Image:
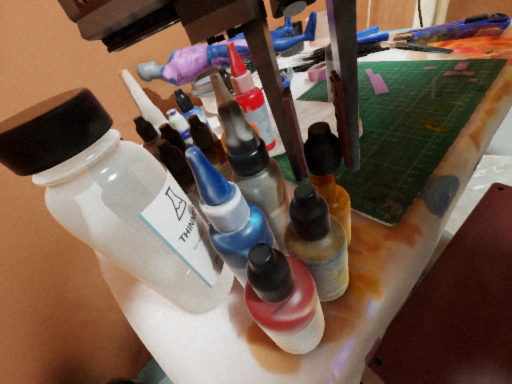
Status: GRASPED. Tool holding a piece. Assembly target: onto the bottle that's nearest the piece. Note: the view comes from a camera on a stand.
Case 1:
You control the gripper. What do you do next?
Swing the piece's tail end 3 degrees right, pivoting on its leading end. Move the piece 2.0 mm left and 1.3 mm away from the camera. Then push it straight on.
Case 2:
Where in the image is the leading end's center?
[324, 164]
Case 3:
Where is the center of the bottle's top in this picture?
[322, 178]
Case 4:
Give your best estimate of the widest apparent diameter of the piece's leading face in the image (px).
36
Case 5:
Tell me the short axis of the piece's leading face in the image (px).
23
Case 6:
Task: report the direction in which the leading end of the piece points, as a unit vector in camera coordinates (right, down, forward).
[0.34, 0.66, 0.67]
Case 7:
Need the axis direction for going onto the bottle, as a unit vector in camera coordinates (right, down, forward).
[0.28, 0.69, 0.66]
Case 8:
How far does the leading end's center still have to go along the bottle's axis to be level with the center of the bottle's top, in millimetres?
11.4 mm
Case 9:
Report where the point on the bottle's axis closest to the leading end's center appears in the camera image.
[320, 163]
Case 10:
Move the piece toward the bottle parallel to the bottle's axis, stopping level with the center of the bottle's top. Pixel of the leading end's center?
[325, 179]
